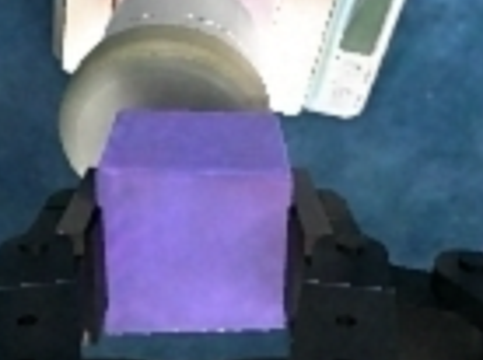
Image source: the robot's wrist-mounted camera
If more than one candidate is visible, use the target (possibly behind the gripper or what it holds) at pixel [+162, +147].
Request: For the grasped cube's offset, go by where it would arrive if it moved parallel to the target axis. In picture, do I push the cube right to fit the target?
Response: No

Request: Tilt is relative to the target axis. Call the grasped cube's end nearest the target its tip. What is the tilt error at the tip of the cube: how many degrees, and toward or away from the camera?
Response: 15° away from the camera
